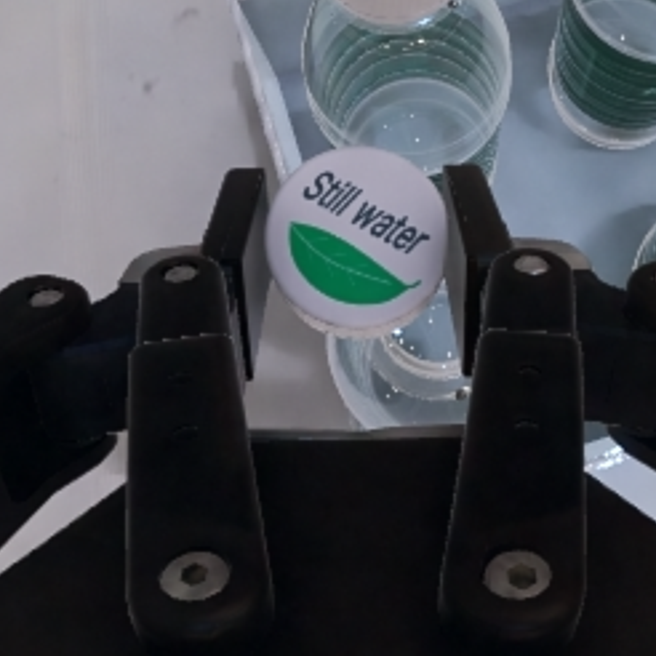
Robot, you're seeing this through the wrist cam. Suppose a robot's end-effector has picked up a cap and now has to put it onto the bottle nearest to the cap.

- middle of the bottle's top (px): [438, 304]
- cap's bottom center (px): [358, 250]
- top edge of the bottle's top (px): [436, 238]
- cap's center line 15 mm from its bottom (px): [357, 234]
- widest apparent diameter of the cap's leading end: 177 px
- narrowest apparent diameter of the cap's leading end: 173 px
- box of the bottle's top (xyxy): [371, 239, 505, 372]
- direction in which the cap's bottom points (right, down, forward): [0.07, 0.21, 0.98]
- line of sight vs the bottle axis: 8°

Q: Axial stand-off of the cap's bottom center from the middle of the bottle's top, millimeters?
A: Hard to tell from nearly end-on: probably 3 to 20 mm. A side view would settle it.
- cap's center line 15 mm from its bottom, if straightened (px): [349, 233]
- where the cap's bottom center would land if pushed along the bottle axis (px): [361, 257]
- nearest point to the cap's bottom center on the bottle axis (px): [438, 300]

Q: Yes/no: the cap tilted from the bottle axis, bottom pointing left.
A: yes

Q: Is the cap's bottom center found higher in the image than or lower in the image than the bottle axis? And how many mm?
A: higher, 9.7 mm

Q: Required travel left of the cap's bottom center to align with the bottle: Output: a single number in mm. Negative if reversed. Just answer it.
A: -14.5

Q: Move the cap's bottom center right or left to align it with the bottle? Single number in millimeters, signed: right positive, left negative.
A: 14.5
